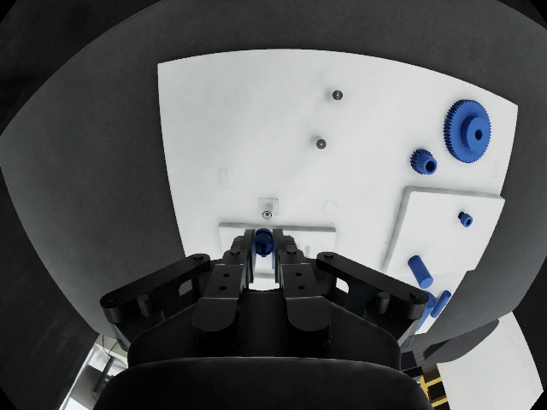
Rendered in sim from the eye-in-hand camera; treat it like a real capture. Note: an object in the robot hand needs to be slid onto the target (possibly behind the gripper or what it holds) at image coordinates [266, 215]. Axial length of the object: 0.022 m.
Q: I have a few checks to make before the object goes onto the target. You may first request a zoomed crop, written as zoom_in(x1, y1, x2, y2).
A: zoom_in(210, 190, 310, 290)
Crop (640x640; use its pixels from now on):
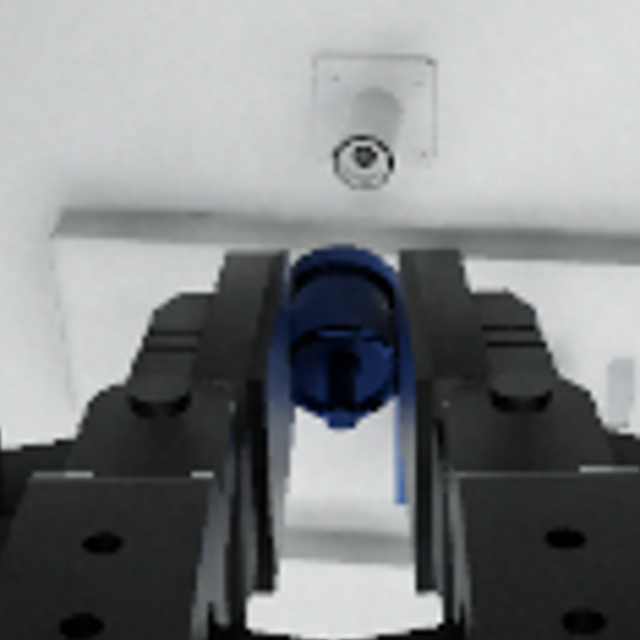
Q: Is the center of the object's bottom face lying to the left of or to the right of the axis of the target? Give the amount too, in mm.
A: 1.0 mm right
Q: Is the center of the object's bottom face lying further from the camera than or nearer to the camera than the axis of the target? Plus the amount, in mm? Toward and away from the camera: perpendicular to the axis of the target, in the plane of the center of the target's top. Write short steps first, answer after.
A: Leading end at (340, 294), target at (362, 164)
Gap along the axis ≈ 36.0 mm
Pushed straight on, it lands at (374, 146)
Its miss has a component of 19.8 px nearer to the camera
Scale that way ≈ 6.36 px/mm
Offset = 19.8 / 6.36 = 3.1 mm
Answer: 3.1 mm nearer
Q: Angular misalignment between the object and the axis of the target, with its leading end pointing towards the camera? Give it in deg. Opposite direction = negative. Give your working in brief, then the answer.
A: If it were straight, the object would be seen about 35° from end-on
It's seen about 36° from end-on
Its tail end leans 36 - 35 = 1° further from the camera, so its leading end points nearer to the camera
Answer: 1
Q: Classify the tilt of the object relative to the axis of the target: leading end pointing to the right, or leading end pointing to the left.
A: left
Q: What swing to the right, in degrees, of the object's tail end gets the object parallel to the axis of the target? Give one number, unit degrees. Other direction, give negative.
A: -7
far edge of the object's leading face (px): (329, 342)
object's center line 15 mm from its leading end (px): (340, 376)
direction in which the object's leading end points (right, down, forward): [-0.03, -0.47, 0.88]
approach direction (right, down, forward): [0.09, -0.44, 0.89]
